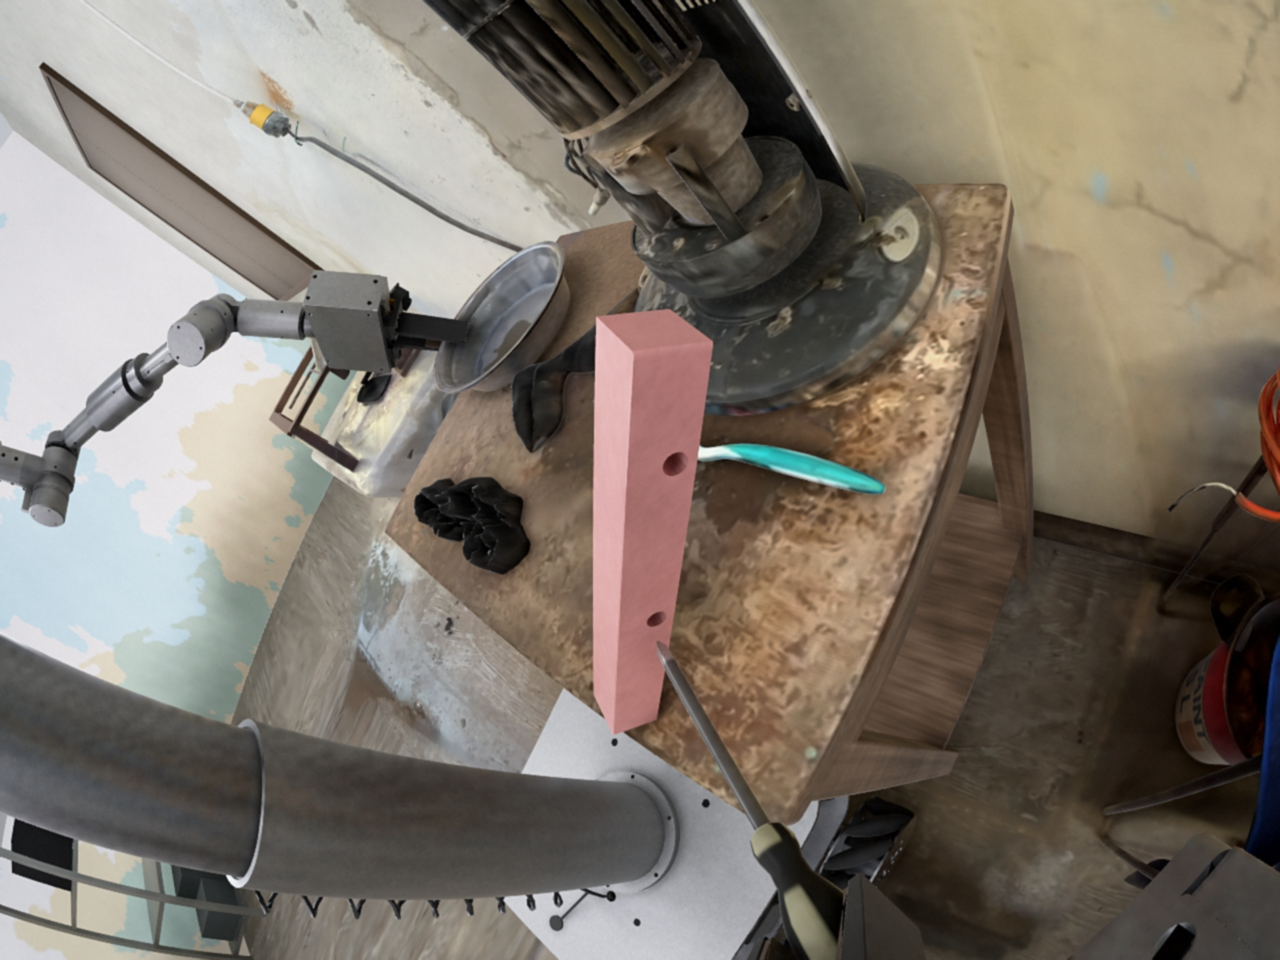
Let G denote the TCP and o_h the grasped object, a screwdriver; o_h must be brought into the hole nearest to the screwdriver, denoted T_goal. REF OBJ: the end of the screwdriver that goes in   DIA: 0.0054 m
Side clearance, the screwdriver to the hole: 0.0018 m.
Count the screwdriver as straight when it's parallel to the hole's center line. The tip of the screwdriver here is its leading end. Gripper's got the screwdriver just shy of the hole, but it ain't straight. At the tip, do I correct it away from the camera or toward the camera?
Toward
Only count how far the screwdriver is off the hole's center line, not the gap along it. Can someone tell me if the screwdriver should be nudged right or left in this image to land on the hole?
It should be nudged right.
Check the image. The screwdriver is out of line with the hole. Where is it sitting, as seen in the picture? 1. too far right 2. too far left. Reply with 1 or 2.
2
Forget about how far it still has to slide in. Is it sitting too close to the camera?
No
